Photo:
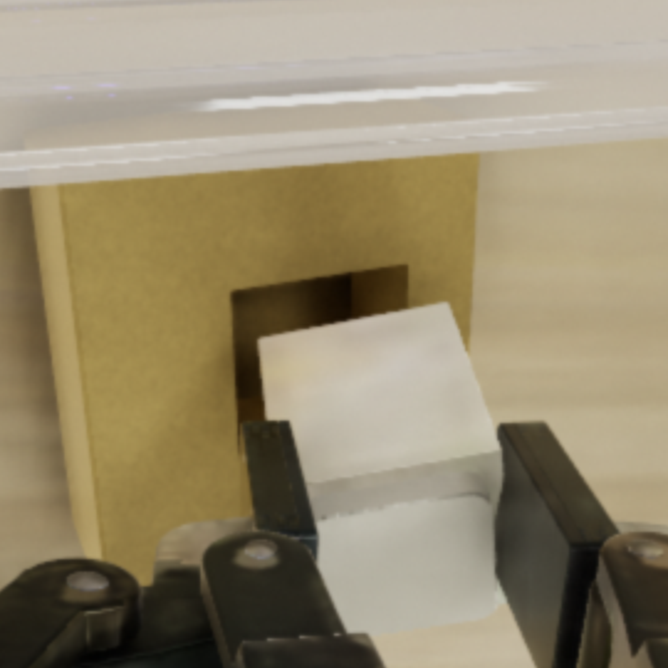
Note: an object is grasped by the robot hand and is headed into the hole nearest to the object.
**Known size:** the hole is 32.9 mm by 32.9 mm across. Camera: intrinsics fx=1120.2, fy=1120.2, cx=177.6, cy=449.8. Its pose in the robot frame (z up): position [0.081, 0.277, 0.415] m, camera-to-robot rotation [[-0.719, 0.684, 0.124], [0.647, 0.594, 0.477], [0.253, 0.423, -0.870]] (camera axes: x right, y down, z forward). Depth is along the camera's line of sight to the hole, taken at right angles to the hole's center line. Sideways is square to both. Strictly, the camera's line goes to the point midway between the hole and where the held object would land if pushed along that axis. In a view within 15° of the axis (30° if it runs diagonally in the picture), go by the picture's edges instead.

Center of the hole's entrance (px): (322, 364)
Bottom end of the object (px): (363, 394)
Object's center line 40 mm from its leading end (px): (399, 557)
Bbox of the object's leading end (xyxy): [257, 300, 461, 477]
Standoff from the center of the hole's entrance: 9.7 mm
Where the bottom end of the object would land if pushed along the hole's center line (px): (342, 374)

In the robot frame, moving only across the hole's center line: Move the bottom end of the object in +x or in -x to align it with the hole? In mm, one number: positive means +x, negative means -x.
1.4

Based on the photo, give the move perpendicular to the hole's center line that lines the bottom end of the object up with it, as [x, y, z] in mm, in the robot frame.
[1.4, -4.4, 0.0]

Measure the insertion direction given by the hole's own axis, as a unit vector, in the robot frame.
[0.00, 0.00, -1.00]

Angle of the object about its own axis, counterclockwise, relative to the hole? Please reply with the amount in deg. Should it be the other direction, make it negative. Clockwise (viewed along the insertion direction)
10.6

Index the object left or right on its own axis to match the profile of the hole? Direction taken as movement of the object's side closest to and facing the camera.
Right

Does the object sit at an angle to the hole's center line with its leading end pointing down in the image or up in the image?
Up

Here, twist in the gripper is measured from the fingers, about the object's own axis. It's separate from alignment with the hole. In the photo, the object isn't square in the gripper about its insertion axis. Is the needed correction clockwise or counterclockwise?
Clockwise

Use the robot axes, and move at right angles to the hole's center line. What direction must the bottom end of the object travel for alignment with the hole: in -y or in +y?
-y

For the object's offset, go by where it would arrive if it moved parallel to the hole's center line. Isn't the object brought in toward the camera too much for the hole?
No

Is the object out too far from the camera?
Yes
